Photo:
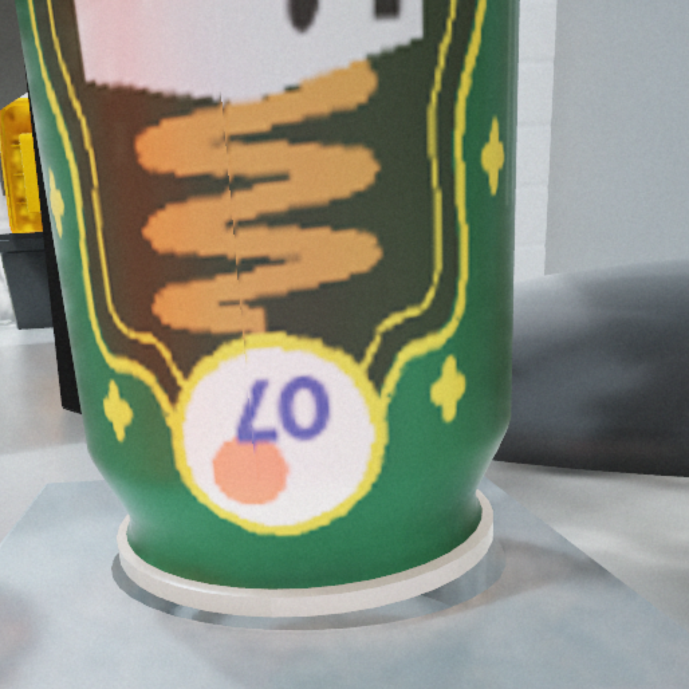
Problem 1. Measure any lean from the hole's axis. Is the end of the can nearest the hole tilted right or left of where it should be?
right

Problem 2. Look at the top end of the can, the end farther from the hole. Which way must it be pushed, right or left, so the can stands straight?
Right

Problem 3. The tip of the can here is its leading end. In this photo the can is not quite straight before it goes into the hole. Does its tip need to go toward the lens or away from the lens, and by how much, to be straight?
Toward the lens, 5°

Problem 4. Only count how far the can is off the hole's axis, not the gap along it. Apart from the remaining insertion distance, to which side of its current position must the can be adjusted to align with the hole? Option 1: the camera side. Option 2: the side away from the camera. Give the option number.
2

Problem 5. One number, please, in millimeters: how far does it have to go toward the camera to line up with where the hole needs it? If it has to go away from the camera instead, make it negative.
-3 mm
